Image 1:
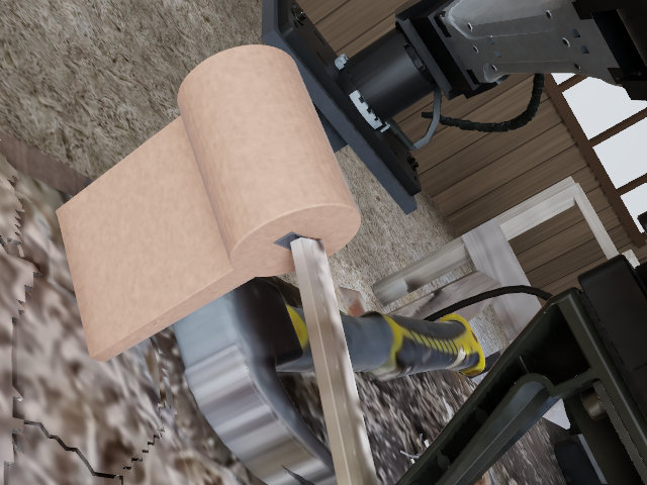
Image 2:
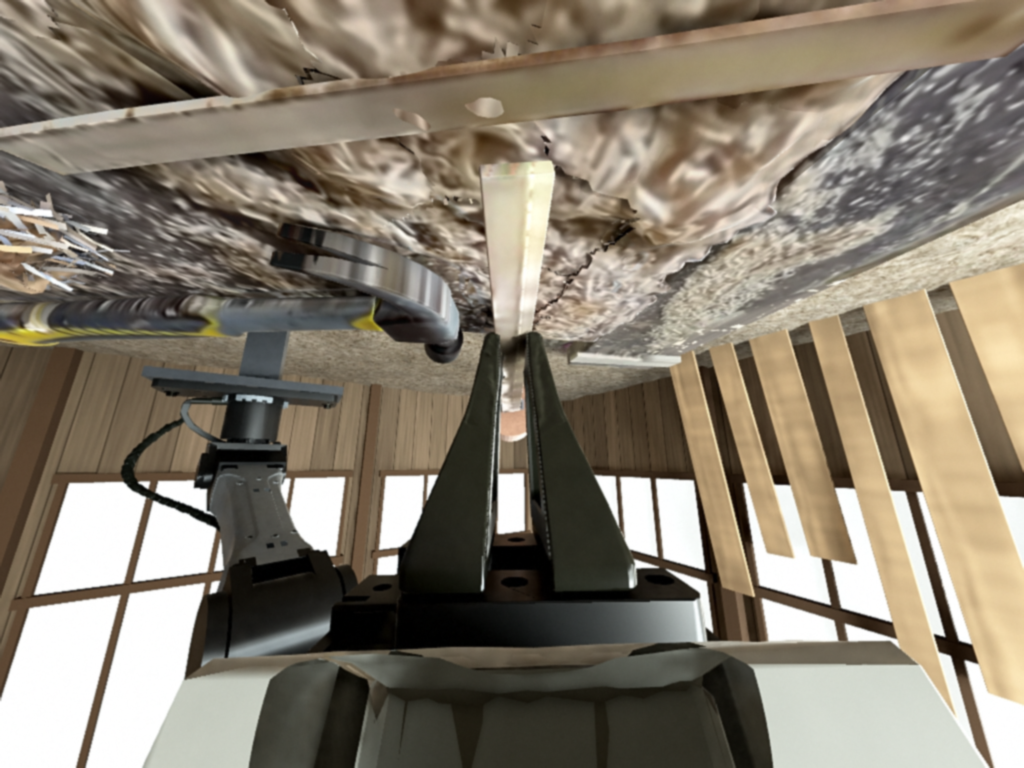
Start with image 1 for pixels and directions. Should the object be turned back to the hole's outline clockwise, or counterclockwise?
clockwise
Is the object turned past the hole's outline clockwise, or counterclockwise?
counterclockwise
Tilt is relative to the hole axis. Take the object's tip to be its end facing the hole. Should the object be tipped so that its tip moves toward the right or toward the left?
Its tip should move toward the left.
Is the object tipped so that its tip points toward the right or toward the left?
Its tip points toward the right.
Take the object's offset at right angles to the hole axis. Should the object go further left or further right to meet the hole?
left
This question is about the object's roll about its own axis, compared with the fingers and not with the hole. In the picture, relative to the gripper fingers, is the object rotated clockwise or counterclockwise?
It's rotated counterclockwise.
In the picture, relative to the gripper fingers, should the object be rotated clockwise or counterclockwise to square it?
It should be rotated clockwise.
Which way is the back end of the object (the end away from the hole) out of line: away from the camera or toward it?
Away from the camera
